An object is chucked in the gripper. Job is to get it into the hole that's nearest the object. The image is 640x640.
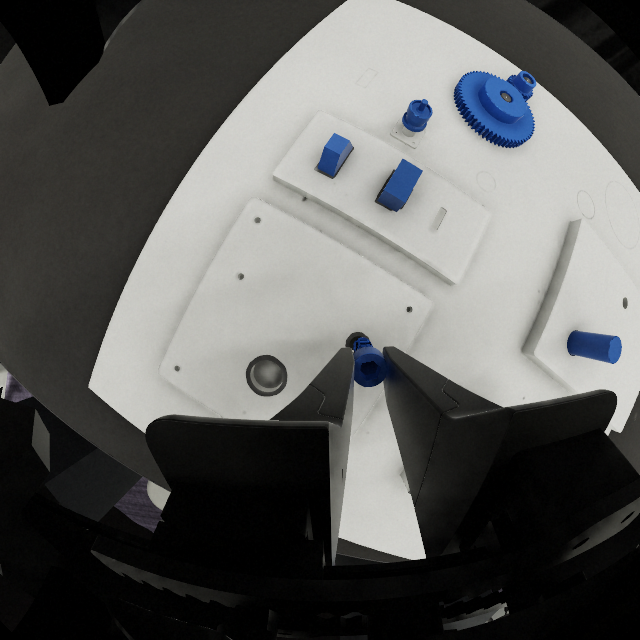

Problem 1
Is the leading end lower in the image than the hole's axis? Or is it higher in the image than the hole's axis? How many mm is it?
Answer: Higher, 2 mm
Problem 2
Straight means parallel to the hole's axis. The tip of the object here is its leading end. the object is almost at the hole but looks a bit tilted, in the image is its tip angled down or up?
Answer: its tip is angled up.
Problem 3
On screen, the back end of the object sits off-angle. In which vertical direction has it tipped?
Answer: Down
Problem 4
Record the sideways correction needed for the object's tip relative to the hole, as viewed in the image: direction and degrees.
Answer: Left, 3°
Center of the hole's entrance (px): (358, 344)
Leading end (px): (362, 345)
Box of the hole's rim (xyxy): [349, 336, 366, 353]
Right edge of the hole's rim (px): (366, 344)
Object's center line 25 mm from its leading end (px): (368, 367)
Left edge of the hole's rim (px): (349, 344)
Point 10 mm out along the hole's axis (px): (360, 347)
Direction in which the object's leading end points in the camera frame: [0.04, -0.22, 0.98]
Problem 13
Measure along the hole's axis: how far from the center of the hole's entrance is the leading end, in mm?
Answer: Hard to tell when looking along the axis: about 17 to 33 mm. A side view would settle it.
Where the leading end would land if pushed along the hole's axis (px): (356, 340)
